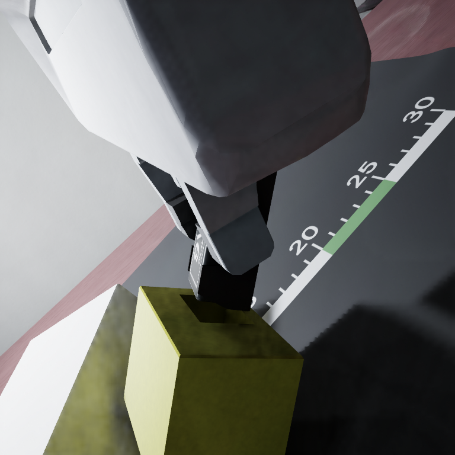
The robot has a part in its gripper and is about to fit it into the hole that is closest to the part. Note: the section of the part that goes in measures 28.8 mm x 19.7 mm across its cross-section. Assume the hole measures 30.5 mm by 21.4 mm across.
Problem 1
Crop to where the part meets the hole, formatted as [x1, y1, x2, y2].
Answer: [150, 220, 300, 370]
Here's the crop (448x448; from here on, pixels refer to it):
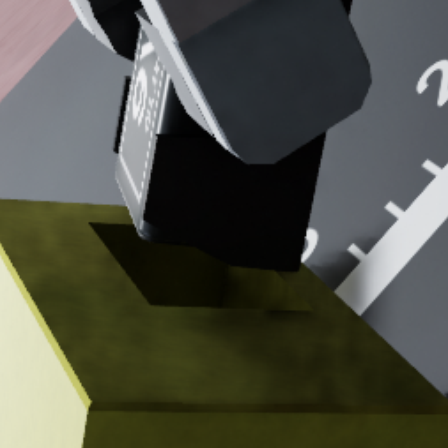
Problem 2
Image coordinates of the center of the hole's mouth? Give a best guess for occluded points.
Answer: (195, 264)
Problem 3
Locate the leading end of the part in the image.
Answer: (200, 225)
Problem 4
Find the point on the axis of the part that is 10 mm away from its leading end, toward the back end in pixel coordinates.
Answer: (213, 149)
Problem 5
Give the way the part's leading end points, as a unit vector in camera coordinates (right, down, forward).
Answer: [-0.18, 0.97, 0.18]
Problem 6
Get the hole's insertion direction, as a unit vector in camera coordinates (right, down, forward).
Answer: [-0.16, 0.97, 0.16]
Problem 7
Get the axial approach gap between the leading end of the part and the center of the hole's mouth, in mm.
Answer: 7 mm
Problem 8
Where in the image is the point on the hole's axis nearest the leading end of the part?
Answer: (204, 211)
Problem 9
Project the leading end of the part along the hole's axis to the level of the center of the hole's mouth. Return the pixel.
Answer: (190, 280)
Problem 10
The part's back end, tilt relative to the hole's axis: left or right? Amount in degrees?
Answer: Right, 1°
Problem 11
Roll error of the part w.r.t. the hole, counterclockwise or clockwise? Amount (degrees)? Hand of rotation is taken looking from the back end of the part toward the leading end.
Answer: Clockwise, 8°
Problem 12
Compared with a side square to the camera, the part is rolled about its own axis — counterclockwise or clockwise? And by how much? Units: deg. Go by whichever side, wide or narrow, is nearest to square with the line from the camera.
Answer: Counterclockwise, 13°
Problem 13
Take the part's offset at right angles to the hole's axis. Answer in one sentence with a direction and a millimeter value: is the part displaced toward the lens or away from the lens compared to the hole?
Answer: It is displaced 7 mm toward the lens.
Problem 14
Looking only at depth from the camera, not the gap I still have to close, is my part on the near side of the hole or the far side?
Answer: It's on the near side.
